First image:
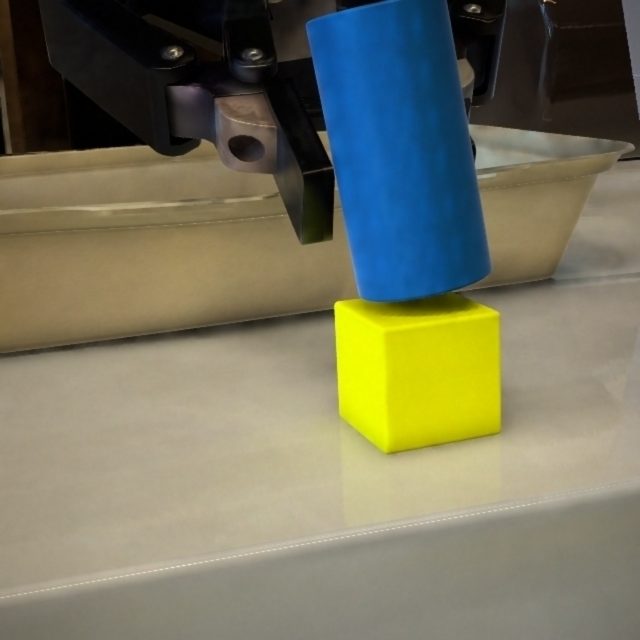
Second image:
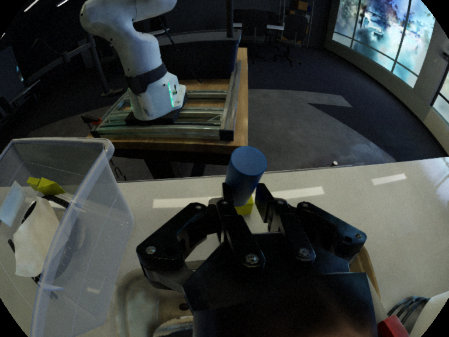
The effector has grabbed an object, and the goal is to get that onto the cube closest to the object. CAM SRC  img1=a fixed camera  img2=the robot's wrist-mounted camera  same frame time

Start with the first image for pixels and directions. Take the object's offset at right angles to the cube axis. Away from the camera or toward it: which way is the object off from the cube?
away

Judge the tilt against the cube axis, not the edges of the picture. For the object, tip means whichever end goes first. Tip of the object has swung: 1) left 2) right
2

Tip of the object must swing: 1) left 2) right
1

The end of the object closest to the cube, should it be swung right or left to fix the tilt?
It should be swung left.

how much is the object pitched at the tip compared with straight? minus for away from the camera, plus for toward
+2.2°

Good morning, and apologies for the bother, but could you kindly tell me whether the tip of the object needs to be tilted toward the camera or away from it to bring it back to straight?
Away

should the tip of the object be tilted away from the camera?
yes

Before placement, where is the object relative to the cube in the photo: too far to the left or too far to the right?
It's too far to the right.

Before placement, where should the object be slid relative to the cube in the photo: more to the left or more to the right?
It should be slid more to the left.

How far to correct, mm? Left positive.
2.5 mm
